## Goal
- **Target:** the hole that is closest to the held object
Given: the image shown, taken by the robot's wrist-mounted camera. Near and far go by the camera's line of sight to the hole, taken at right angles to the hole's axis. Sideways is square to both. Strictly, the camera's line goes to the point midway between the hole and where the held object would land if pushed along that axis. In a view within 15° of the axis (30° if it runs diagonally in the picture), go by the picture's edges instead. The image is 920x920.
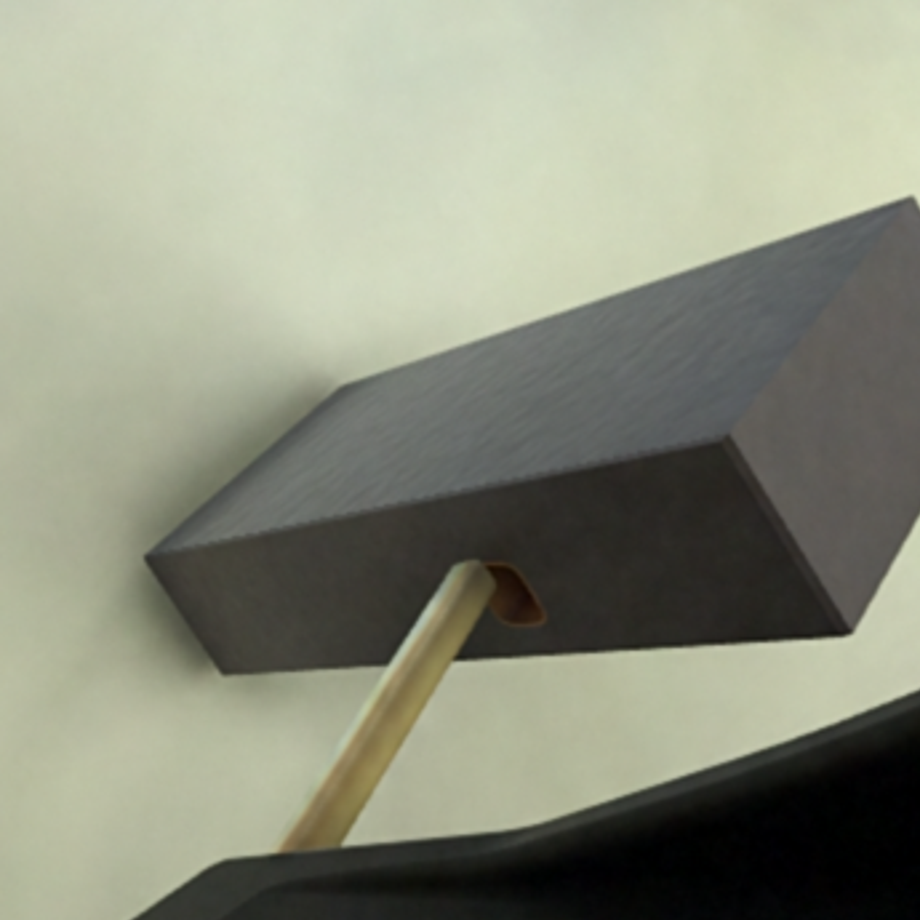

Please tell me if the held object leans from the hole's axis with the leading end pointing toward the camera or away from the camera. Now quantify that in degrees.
Away, 7 degrees
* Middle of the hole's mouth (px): [507, 594]
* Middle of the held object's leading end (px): [475, 575]
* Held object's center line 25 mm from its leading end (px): [360, 760]
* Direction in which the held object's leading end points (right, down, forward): [0.44, -0.44, 0.78]
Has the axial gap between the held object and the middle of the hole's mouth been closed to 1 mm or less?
Yes
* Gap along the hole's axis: 0.7 mm
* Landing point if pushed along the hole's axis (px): [479, 571]
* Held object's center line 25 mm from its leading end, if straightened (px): [323, 748]
